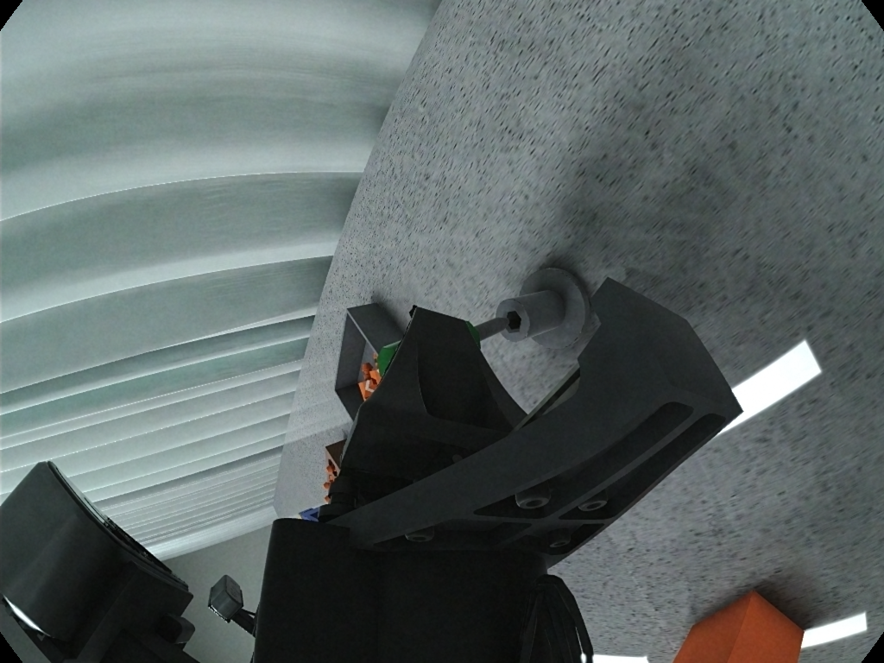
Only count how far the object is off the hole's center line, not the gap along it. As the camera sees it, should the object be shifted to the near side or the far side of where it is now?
the far side

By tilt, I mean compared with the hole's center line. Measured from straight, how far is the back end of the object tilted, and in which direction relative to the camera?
6°, toward the camera

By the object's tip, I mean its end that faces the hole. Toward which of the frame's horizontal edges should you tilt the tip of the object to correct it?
Toward the bottom edge

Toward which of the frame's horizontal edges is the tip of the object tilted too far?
Toward the top edge
